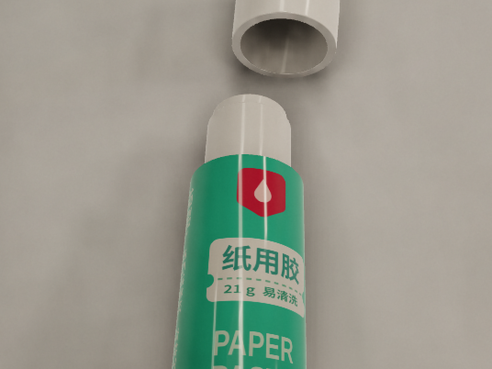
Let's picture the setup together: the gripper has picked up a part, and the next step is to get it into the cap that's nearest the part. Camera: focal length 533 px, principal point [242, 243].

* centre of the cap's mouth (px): [283, 48]
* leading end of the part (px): [249, 119]
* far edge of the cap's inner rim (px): [280, 73]
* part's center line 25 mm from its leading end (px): [245, 210]
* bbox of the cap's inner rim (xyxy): [240, 18, 327, 73]
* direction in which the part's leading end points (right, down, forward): [0.04, -0.89, 0.46]
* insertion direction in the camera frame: [0.10, -0.96, 0.27]
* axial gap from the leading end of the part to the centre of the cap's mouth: 18.1 mm
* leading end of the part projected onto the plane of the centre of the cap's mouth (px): [256, 54]
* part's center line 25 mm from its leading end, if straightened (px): [239, 219]
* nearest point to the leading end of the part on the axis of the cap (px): [277, 115]
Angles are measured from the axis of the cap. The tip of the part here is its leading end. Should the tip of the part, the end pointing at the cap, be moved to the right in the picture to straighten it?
Yes
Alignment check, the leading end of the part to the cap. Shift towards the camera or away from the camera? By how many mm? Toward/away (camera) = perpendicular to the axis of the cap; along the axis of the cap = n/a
3.1 mm towards
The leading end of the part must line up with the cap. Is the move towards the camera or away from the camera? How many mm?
3.1 mm towards
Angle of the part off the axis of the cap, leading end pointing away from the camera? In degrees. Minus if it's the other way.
11
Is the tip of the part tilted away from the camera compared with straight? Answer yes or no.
yes
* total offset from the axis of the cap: 7.1 mm
